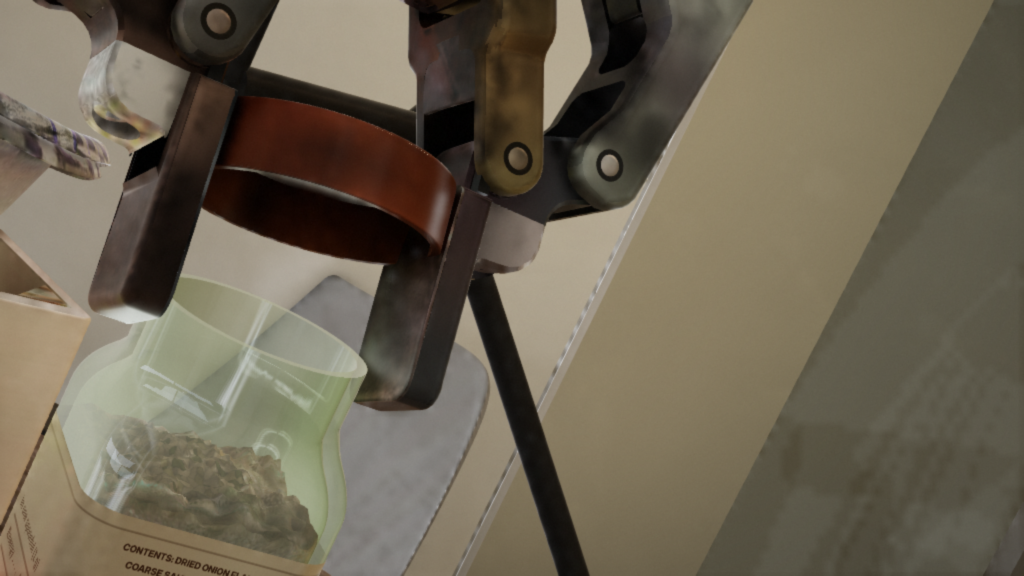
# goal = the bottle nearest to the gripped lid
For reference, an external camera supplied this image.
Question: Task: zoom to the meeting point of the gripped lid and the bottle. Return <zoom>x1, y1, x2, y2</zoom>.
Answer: <zoom>90, 70, 530, 510</zoom>
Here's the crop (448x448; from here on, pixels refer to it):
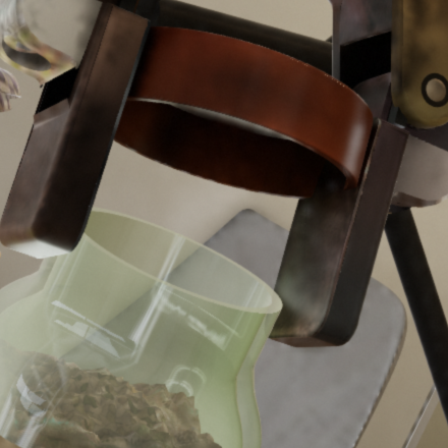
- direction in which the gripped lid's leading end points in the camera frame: [-0.24, 0.94, -0.24]
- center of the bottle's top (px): [175, 258]
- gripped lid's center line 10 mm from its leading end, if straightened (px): [246, 95]
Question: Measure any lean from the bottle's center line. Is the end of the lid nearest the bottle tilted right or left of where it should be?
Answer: right
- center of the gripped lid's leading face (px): [221, 151]
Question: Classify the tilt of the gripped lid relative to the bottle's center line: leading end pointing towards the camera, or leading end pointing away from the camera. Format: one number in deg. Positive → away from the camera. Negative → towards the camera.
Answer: -23
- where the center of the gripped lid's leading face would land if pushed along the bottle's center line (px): [172, 256]
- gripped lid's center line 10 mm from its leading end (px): [238, 94]
